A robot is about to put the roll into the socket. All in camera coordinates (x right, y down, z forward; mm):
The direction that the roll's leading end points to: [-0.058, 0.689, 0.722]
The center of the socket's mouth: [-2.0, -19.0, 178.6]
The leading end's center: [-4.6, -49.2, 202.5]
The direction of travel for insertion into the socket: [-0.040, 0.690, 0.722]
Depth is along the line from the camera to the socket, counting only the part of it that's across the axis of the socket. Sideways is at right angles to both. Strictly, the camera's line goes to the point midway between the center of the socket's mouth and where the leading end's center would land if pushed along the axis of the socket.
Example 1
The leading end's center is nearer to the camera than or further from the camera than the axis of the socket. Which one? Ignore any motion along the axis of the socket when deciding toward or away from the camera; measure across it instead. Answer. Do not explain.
Further
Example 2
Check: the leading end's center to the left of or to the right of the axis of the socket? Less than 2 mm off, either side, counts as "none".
Left
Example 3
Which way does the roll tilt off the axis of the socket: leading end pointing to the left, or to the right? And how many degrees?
Left, 1.0°
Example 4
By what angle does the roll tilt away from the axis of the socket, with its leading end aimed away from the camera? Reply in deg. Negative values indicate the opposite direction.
0.0
